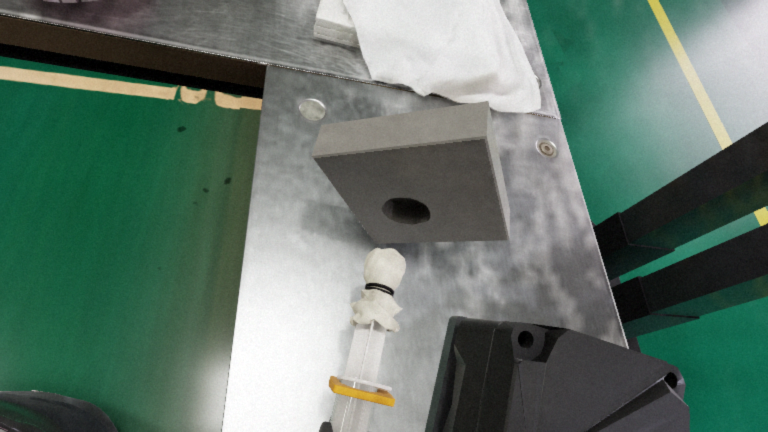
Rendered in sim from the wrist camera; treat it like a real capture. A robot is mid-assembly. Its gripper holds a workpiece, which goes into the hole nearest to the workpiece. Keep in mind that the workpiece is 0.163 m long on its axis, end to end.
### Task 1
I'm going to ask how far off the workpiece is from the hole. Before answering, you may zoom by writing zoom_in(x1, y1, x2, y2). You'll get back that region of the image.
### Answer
zoom_in(310, 122, 620, 432)
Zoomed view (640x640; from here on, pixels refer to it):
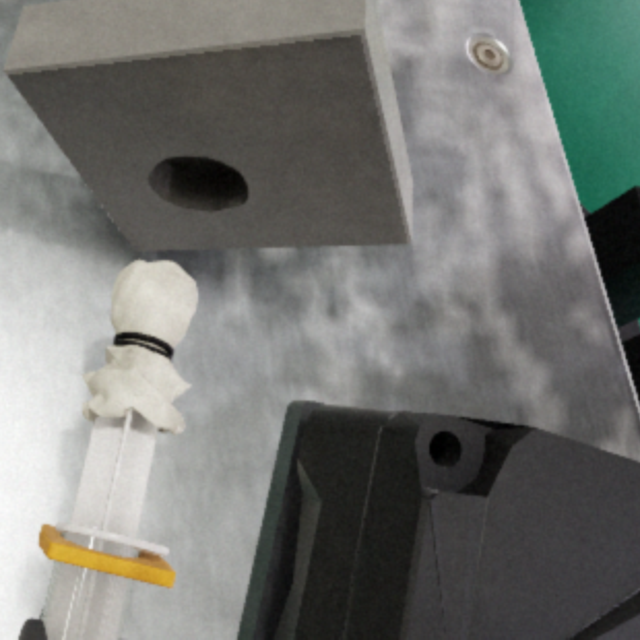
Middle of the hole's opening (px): (198, 185)
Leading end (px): (163, 266)
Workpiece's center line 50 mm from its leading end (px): (114, 488)
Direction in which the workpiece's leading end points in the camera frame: [0.21, -0.89, 0.40]
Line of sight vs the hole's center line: 58 degrees
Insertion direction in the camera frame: [0.16, -0.84, 0.51]
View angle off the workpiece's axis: 71 degrees
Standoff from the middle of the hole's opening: 23.4 mm
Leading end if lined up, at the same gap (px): (185, 270)
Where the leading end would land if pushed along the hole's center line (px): (178, 181)
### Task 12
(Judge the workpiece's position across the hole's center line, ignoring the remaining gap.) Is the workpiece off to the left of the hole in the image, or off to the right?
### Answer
It's off to the left.
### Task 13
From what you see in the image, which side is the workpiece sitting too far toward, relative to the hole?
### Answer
The left
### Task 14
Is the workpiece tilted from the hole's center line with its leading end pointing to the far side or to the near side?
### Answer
Near side
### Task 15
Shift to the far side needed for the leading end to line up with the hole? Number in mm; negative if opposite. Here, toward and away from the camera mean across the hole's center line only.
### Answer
0.5
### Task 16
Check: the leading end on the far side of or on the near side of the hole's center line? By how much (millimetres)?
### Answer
Near side, 0.5 mm
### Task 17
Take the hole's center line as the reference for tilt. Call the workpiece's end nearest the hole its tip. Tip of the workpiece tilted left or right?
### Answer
Right
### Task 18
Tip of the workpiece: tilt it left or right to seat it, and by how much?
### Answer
Left by 3°
